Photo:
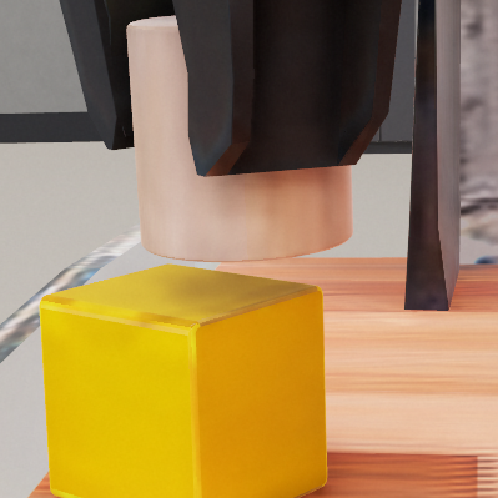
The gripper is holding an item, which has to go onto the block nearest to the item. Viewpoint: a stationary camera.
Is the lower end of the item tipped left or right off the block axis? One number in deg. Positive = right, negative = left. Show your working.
Lower end at x=246, y=239
10 mm back along its center line: x=243, y=167
If it were straight, that would be at x=244, y=167
The difference has a component of 1.5 px left
At about 7.41 px/mm, that's 1.5 / 7.41 = 0.2 mm
Its tail end leans asin(0.2 / 10) = 1° that way, so its lower end points right
=> 1
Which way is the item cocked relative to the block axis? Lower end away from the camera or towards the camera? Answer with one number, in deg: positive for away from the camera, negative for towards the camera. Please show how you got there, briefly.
Lower end at x=246, y=239
10 mm back along its center line: x=243, y=167
If it were straight, that would be at x=244, y=167
The difference has a component of 0.2 px towards the camera
At about 1.06 px/mm, that's 0.2 / 1.06 = 0.2 mm
Its tail end leans asin(0.2 / 10) = 1° that way, so its lower end points away from the camera
=> 1
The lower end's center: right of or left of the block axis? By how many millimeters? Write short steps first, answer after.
Lower end at x=246, y=239, block at x=180, y=289
Gap along the axis ≈ 7.0 mm
Pushed straight on, it lands at x=248, y=289
Its miss has a component of 67.5 px right
Scale that way ≈ 7.22 px/mm
Offset = 67.5 / 7.22 = 9.3 mm
=> Right, 9.3 mm
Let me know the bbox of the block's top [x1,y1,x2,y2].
[35, 261, 325, 324]
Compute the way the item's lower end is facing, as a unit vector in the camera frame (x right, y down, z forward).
[0.06, 0.96, 0.27]
